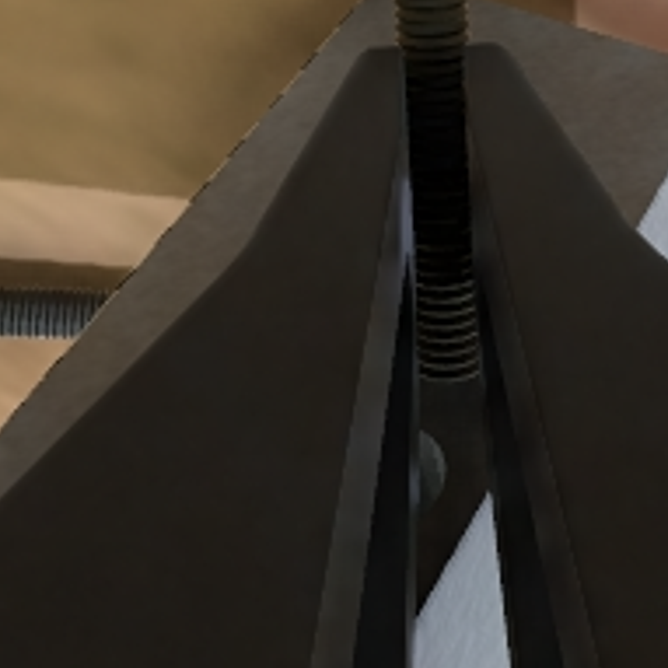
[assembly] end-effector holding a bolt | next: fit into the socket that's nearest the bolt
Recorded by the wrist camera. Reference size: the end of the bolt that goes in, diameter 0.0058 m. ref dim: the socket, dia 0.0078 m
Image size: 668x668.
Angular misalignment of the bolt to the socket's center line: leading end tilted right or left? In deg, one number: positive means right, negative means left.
-12
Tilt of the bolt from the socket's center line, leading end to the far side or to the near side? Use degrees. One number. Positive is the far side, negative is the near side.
-27
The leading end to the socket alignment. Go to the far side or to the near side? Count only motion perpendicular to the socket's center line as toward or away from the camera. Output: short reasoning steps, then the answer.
Leading end at (448, 366), socket at (392, 475)
Gap along the axis ≈ 2.6 mm
Pushed straight in, it lands at (453, 387)
Its miss has a component of 64.2 px to the far side
Scale that way ≈ 11.96 px/mm
Offset = 64.2 / 11.96 = 5.4 mm
So: near side
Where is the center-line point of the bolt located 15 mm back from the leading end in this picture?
(439, 173)
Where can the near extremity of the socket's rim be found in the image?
(405, 525)
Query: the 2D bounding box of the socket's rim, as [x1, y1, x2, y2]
[340, 426, 445, 527]
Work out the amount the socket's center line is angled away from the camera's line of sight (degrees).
33
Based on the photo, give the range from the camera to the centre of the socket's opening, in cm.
12.8 cm
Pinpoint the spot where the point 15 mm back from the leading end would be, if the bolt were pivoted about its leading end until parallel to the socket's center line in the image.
(416, 237)
